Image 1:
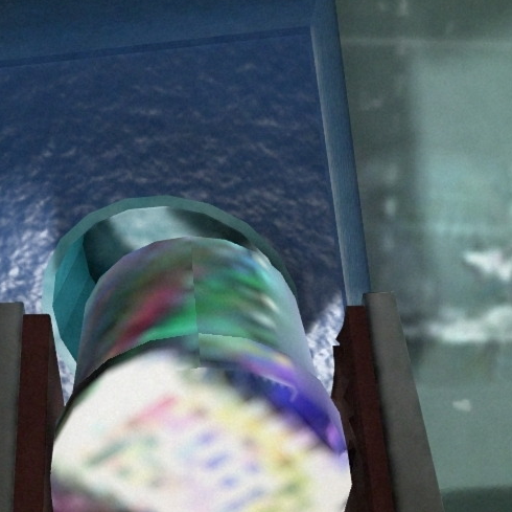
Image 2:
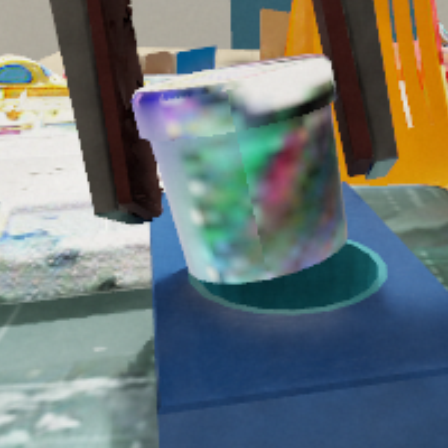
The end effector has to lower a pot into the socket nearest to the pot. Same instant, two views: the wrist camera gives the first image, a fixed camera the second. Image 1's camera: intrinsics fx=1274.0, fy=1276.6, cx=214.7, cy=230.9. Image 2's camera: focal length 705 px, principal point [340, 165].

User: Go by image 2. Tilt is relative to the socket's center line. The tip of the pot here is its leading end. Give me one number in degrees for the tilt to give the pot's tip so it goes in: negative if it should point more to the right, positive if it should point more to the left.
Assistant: +11°
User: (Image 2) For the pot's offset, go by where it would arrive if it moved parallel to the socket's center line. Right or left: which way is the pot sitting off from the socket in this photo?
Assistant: left
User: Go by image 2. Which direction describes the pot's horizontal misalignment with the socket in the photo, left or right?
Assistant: Left
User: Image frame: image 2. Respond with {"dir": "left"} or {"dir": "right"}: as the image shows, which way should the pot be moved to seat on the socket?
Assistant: {"dir": "right"}
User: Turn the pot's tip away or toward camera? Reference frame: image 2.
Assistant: away
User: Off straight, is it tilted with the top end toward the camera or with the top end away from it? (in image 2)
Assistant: Top away
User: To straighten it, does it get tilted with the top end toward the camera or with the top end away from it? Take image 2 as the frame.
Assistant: Top toward
